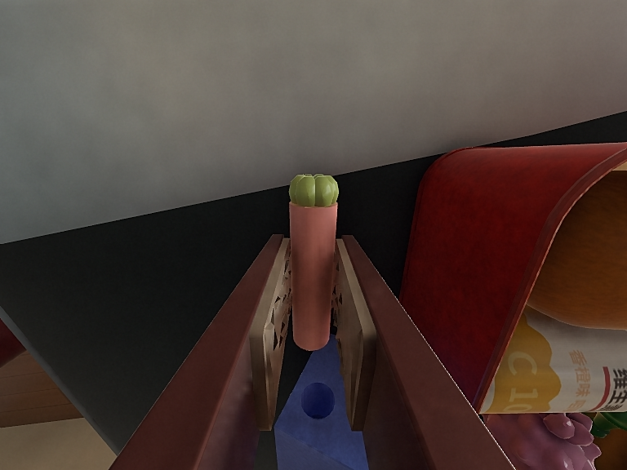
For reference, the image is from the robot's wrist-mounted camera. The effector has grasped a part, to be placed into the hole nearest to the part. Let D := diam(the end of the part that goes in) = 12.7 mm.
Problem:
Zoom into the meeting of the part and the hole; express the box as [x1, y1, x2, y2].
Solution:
[130, 160, 440, 470]
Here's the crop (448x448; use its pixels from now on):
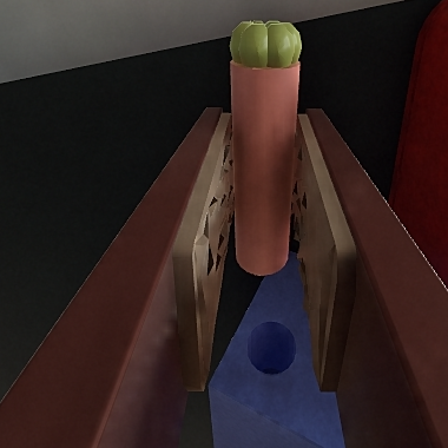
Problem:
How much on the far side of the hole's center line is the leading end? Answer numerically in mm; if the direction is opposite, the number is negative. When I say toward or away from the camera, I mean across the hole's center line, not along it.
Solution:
-1
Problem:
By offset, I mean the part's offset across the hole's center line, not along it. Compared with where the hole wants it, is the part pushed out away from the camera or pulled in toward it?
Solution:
Pulled in
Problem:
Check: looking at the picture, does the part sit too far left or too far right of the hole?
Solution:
Too far left
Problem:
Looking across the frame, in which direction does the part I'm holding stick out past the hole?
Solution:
To the left.
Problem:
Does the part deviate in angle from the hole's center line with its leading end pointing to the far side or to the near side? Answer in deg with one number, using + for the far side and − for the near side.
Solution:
-0.2
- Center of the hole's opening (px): [271, 346]
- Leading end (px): [262, 258]
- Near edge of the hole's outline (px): [271, 374]
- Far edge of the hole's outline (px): [271, 321]
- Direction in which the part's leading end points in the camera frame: [-0.02, 0.94, 0.34]
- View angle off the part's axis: 44.1°
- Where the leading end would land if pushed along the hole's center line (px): [261, 350]
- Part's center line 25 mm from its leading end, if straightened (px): [262, 168]
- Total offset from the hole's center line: 3 mm
